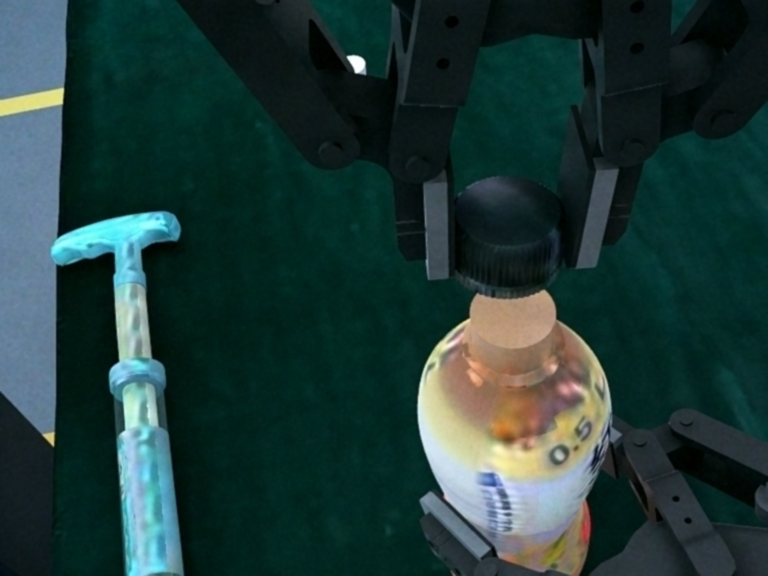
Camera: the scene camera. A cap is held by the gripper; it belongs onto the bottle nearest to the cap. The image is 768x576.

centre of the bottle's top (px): (512, 312)
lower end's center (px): (504, 258)
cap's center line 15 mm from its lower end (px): (507, 215)
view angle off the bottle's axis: 34°
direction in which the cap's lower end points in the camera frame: [0.06, 0.69, 0.72]
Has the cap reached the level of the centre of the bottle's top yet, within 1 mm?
no
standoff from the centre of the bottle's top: 27.4 mm
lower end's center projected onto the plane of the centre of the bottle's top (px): (506, 316)
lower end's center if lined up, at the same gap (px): (512, 254)
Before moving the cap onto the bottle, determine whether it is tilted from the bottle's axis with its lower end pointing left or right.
left
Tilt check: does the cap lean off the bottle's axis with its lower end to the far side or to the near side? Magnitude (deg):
near side, 8°
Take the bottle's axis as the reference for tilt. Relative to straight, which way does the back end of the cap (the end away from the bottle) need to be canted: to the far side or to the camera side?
Camera side
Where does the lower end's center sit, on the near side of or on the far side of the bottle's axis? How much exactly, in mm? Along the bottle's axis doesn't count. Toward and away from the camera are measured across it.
near side, 1.4 mm
